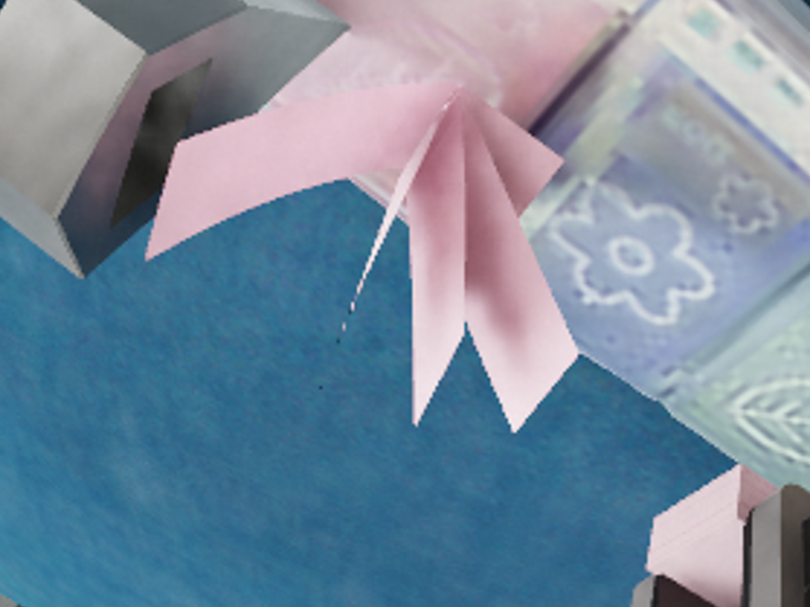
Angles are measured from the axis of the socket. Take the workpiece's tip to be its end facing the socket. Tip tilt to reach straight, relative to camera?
5° away from the camera.
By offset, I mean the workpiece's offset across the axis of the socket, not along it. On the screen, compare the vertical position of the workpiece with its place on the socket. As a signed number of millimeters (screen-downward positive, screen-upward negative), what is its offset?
+0.7 mm
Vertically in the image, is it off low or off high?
Low
